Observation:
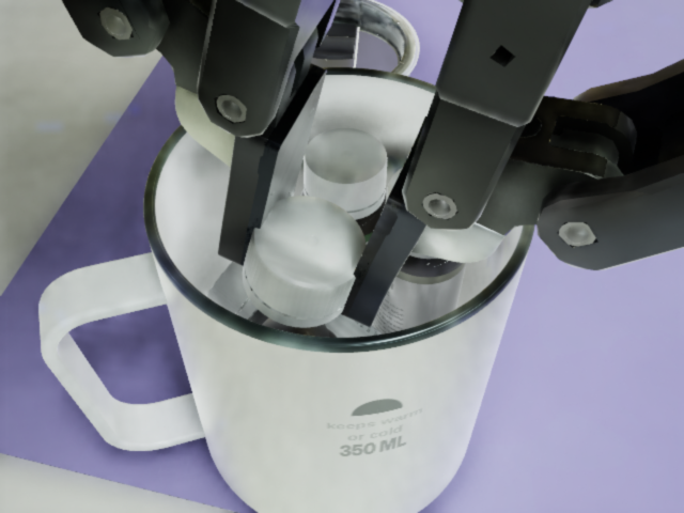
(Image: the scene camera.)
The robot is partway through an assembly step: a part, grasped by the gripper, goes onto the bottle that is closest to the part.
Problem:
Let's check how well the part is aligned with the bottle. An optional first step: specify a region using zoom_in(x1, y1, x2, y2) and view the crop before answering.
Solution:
zoom_in(200, 170, 460, 430)
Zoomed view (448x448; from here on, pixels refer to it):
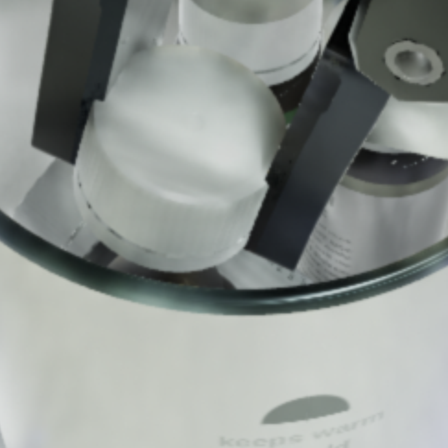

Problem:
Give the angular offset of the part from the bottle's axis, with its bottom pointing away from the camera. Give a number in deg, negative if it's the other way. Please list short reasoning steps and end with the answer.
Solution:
Bottom at [168, 189]
10 mm back along its center line: [186, 139]
If it were straight, that would be at [165, 131]
The difference has a component of 6.8 px nearer to the camera
At about 7.11 px/mm, that's 6.8 / 7.11 = 1.0 mm
Its back end leans asin(1.0 / 10) = 6° that way, so its bottom points further from the camera
Final answer: 6

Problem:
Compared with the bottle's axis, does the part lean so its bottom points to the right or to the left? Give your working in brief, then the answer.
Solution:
Bottom at [168, 189]
10 mm back along its center line: [186, 139]
If it were straight, that would be at [165, 131]
The difference has a component of 20.4 px to the right
At about 9.39 px/mm, that's 20.4 / 9.39 = 2.2 mm
Its back end leans asin(2.2 / 10) = 13° that way, so its bottom points to the left
Final answer: left

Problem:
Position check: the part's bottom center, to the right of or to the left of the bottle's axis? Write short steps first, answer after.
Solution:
Bottom at [168, 189], bottle at [160, 293]
Gap along the axis ≈ 21.3 mm
Pushed straight on, it lands at [174, 294]
Its miss has a component of 14.1 px to the right
Scale that way ≈ 7.99 px/mm
Offset = 14.1 / 7.99 = 1.8 mm
Final answer: right

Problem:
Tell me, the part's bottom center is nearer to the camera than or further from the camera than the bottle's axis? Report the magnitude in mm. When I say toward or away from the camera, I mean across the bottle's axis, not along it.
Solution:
nearer, 0.4 mm
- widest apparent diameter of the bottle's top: 129 px
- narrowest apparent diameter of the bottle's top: 106 px
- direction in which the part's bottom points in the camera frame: [-0.24, 0.57, 0.79]
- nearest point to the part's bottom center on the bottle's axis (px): [152, 188]
